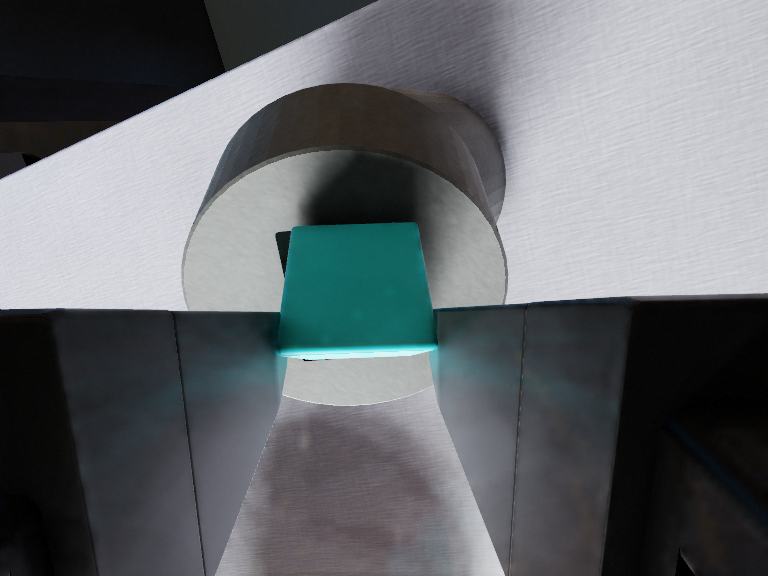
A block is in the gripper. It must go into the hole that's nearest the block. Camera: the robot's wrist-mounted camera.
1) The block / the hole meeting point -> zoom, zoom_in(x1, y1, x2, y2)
zoom_in(110, 60, 550, 500)
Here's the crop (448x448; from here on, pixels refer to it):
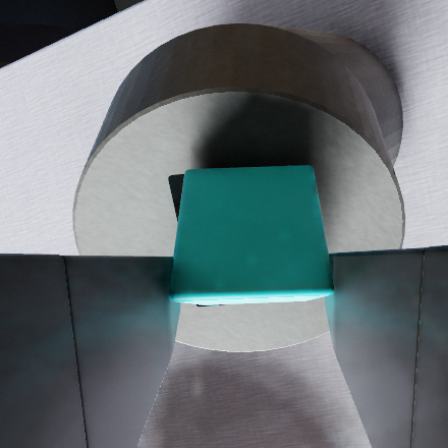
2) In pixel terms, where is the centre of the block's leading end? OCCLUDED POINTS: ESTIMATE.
(252, 237)
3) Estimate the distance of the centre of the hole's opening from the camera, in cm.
15.5 cm
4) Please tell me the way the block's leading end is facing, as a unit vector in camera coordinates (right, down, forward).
[-0.05, -0.62, 0.79]
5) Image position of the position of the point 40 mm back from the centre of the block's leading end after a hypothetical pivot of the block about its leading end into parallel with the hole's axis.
(251, 367)
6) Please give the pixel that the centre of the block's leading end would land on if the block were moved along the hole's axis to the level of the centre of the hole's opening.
(252, 229)
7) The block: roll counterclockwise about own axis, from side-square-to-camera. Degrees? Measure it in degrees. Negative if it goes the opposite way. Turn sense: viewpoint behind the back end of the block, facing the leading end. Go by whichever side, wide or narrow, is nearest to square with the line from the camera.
+1
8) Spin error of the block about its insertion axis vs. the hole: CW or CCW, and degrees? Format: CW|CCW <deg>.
CW 4
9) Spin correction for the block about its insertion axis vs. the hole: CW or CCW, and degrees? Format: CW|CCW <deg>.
CCW 4
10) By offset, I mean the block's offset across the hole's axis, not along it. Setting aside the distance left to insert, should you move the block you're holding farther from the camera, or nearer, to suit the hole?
Farther
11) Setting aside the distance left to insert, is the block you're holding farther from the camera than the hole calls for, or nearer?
Nearer
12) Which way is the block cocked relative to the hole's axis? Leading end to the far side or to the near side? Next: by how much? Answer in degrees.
Near side, 1°
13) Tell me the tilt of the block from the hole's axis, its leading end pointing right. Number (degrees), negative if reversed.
-1
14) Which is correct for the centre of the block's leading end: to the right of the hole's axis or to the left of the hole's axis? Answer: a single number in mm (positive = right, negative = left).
+3
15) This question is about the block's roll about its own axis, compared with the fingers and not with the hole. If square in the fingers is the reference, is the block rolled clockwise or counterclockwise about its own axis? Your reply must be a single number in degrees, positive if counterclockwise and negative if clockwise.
+1
